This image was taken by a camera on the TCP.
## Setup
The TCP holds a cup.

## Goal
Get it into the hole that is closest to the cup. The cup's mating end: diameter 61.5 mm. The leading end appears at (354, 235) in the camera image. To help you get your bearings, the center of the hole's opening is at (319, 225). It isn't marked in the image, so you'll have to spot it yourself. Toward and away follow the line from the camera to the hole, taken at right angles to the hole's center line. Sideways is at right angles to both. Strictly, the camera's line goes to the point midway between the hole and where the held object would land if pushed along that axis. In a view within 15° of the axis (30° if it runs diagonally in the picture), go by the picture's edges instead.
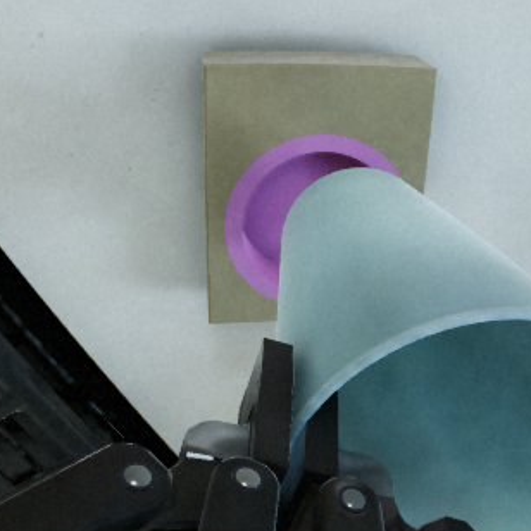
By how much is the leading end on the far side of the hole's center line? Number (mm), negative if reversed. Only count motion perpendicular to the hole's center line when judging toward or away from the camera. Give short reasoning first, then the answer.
Leading end at (354, 235), hole at (319, 225)
Gap along the axis ≈ 39.9 mm
Pushed straight in, it lands at (335, 197)
Its miss has a component of 19.3 px towards the camera
Scale that way ≈ 2.12 px/mm
Offset = 19.3 / 2.12 = 9.1 mm
=> -9.1
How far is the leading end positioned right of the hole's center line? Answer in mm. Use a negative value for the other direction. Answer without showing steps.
11.2
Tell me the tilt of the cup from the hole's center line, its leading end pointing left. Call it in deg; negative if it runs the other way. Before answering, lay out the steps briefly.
Leading end at (354, 235)
50 mm back along its center line: (386, 302)
If it were straight, that would be at (388, 301)
The difference has a component of 2.2 px left
At about 3.19 px/mm, that's 2.2 / 3.19 = 0.7 mm
Its tail end leans asin(0.7 / 50) = 1° that way, so its leading end points right
=> -1
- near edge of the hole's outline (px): (287, 159)
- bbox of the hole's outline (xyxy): [241, 151, 394, 293]
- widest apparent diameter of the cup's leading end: 146 px
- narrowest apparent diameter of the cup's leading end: 129 px
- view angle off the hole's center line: 25°
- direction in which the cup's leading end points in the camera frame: [-0.12, -0.53, 0.84]
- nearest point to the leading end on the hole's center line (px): (337, 267)
